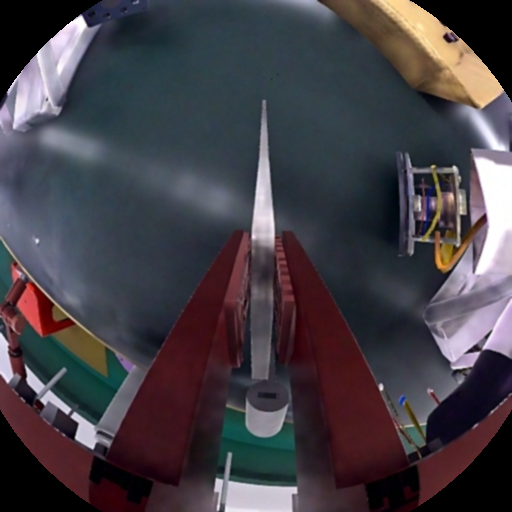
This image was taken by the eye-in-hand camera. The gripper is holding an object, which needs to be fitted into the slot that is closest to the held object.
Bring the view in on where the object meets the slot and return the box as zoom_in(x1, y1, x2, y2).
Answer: zoom_in(220, 320, 320, 420)
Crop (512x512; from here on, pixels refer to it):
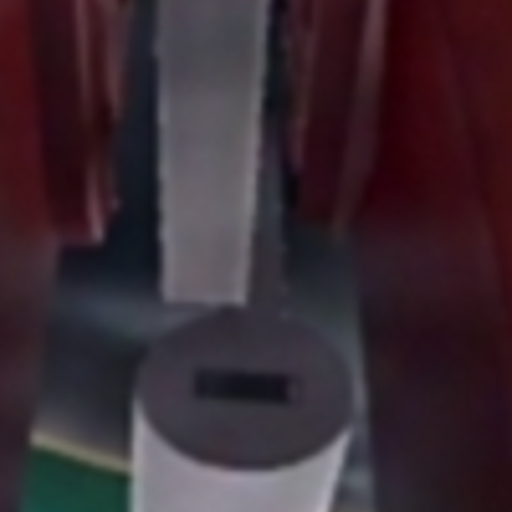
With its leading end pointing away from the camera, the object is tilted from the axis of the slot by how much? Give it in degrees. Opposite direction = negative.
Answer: 2
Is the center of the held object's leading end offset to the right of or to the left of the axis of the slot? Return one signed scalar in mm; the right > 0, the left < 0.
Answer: -5.6
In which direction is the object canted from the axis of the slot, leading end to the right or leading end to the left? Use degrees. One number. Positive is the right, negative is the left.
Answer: 2
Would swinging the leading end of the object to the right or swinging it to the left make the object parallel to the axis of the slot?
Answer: left
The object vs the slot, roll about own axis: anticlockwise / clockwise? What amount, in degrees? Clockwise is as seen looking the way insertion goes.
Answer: 1° anticlockwise
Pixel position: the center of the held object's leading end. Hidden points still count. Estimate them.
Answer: (204, 295)
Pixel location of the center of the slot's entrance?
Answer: (247, 386)
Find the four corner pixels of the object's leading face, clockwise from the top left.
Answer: (164, 286), (246, 290), (245, 304), (162, 300)
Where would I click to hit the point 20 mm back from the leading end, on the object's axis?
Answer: (210, 159)
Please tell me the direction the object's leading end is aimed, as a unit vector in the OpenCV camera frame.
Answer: [-0.02, 0.96, 0.28]
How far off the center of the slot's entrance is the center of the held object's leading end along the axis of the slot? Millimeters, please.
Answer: 12.6 mm
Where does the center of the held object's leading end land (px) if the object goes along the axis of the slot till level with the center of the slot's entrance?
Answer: (197, 367)
